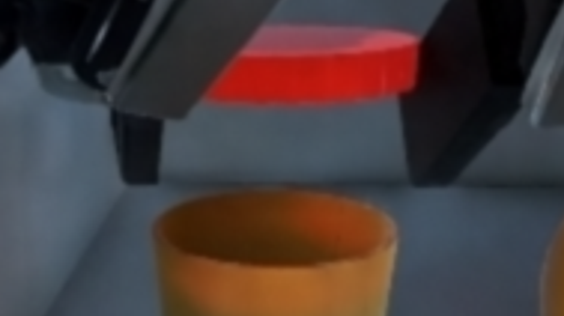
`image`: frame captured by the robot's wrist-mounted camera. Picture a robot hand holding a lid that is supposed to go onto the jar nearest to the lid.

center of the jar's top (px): [271, 224]
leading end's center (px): [275, 81]
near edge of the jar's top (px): [270, 269]
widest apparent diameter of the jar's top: 248 px
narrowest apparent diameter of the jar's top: 79 px
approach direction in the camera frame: [0.05, 0.94, 0.34]
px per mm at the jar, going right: 5.4
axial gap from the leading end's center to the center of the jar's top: 25.5 mm
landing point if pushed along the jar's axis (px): [272, 211]
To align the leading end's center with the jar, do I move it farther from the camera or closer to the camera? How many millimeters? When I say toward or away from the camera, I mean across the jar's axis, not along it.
closer, 7.6 mm
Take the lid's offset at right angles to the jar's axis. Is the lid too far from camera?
Yes
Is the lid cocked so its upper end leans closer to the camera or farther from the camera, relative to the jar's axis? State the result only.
farther
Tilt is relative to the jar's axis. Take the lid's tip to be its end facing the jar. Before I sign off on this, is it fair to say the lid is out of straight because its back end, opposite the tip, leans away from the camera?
Yes
